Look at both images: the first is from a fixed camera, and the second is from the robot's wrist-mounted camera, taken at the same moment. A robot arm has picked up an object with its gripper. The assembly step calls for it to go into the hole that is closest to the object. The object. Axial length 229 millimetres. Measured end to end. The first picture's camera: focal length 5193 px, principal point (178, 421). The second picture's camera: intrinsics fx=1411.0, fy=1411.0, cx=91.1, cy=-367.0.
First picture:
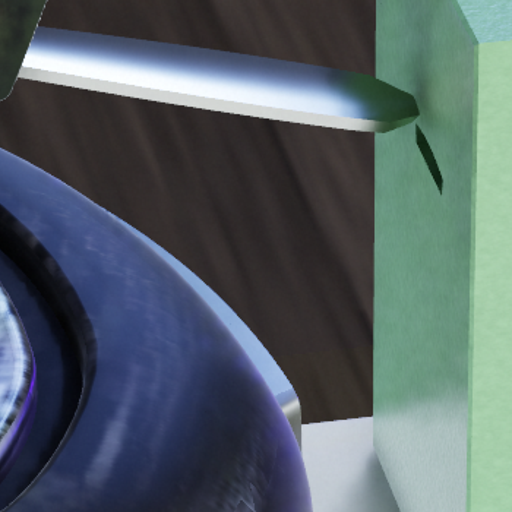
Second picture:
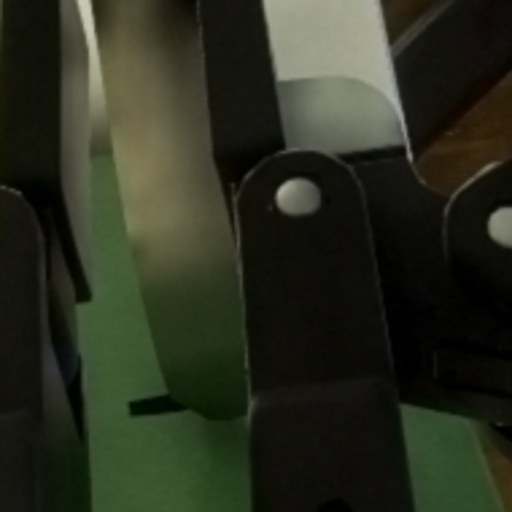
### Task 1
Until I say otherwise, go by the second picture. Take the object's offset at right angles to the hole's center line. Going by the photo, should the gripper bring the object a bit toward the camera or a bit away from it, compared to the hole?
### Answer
A bit away from the camera, 5.9 mm.
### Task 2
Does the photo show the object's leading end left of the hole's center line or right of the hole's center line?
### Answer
Right
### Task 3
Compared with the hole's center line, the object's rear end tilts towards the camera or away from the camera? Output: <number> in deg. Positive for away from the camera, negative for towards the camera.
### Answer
-15
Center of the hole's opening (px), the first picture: (429, 157)
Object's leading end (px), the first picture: (414, 108)
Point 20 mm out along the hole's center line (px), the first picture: (303, 170)
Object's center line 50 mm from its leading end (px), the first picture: (106, 62)
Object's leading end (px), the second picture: (228, 412)
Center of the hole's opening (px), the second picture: (186, 400)
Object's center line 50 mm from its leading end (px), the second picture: (174, 152)
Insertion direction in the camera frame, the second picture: [0.21, 0.97, 0.14]
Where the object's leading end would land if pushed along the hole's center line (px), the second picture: (230, 418)
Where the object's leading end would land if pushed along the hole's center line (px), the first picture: (420, 107)
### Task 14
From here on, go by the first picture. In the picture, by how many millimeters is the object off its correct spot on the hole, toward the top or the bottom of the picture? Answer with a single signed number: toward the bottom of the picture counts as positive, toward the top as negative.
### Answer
-7.8 mm
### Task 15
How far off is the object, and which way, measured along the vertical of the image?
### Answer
7.8 mm toward the top
